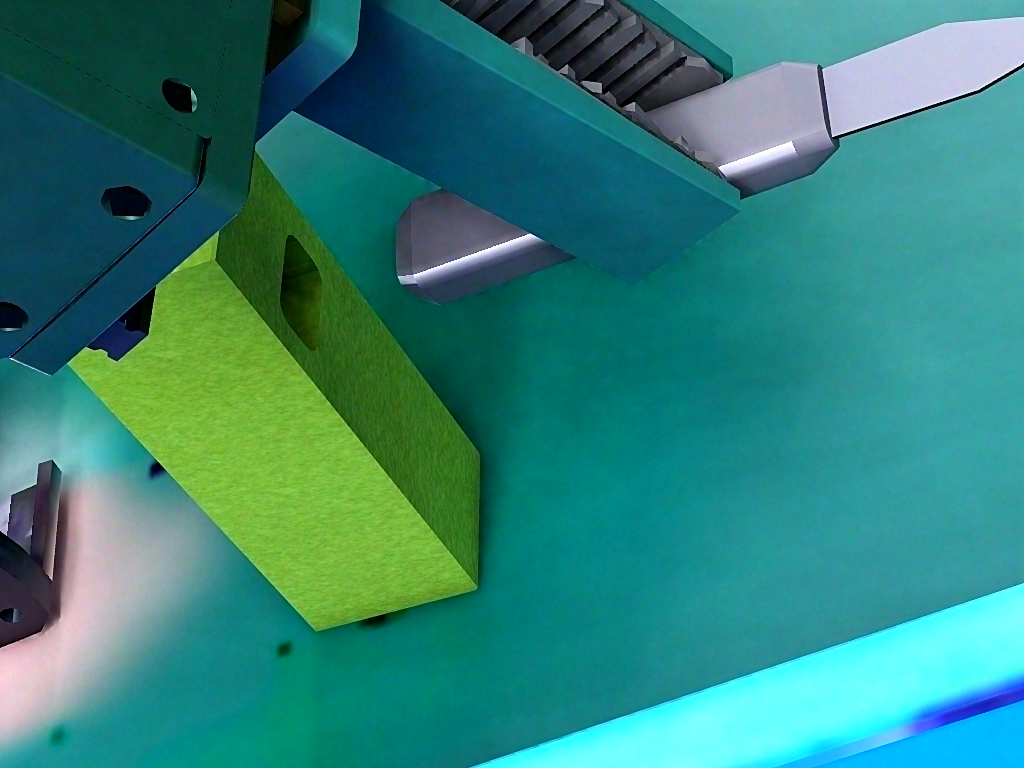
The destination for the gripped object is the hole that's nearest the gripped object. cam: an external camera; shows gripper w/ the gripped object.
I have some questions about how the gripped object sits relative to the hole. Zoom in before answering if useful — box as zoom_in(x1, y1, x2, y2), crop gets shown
zoom_in(210, 170, 560, 520)
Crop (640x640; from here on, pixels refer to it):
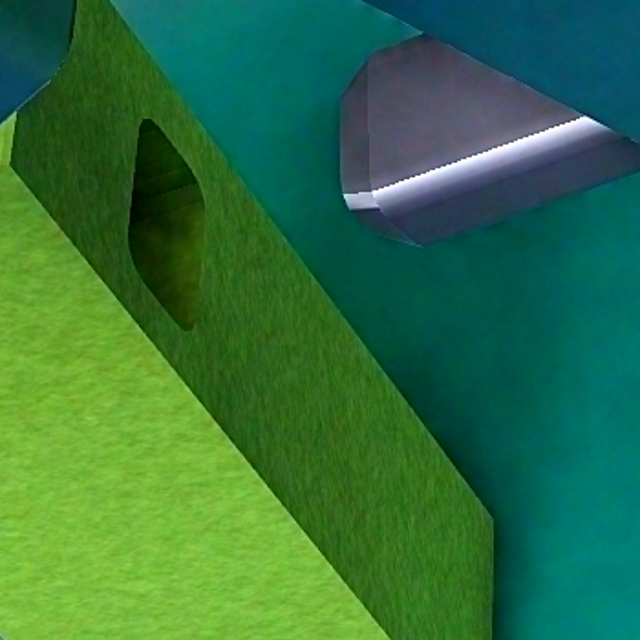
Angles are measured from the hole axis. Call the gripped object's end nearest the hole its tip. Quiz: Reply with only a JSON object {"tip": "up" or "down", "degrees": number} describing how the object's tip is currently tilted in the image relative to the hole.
{"tip": "down", "degrees": 2}
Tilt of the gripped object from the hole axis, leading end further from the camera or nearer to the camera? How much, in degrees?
6 degrees further
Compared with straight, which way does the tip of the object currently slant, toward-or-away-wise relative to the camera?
Away from the camera
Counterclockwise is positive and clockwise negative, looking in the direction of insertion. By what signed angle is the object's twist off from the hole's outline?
+10°
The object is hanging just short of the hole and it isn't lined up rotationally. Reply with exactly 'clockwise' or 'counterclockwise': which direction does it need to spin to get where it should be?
clockwise
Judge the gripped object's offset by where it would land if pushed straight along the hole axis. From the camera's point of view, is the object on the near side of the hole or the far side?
The near side.
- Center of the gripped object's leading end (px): (363, 162)
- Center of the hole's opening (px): (167, 224)
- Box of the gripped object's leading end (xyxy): [336, 81, 390, 244]
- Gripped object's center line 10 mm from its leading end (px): (456, 128)
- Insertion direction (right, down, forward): [-0.91, 0.27, 0.32]
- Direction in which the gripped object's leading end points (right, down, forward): [-0.87, 0.28, 0.41]
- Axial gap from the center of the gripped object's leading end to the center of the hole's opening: 22 mm
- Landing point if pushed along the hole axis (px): (153, 229)
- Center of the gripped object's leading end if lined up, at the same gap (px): (375, 157)
